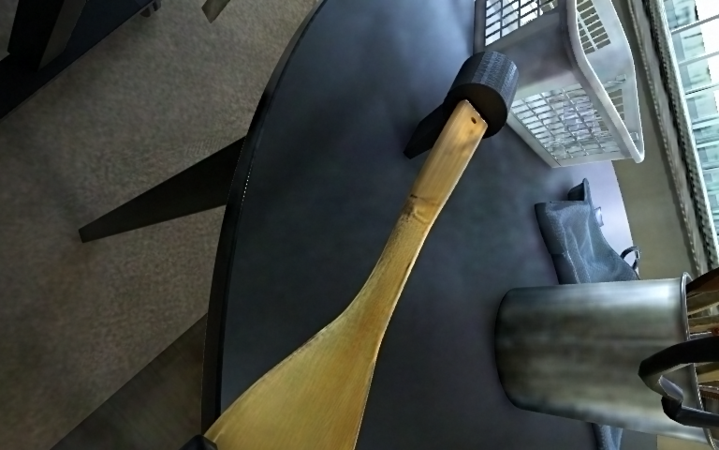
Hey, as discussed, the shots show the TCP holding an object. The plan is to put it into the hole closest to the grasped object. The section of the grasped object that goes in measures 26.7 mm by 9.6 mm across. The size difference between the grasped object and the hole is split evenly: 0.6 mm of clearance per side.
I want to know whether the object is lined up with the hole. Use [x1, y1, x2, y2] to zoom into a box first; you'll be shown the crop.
[390, 80, 530, 220]
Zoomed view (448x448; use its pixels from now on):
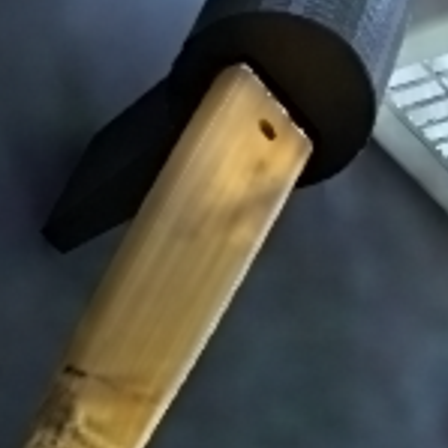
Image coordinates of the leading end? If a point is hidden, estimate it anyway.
(266, 109)
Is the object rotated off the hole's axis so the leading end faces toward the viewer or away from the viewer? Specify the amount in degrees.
4° away
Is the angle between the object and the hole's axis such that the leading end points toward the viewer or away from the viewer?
away
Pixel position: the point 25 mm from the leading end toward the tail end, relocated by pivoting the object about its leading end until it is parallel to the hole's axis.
(237, 176)
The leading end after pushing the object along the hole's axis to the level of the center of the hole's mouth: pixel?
(267, 107)
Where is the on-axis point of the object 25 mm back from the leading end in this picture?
(235, 167)
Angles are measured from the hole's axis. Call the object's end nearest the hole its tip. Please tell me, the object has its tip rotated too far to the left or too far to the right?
Too far to the right.
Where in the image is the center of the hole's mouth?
(267, 106)
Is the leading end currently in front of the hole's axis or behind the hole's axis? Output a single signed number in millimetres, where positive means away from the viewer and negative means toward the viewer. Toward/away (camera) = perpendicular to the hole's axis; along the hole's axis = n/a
0.0
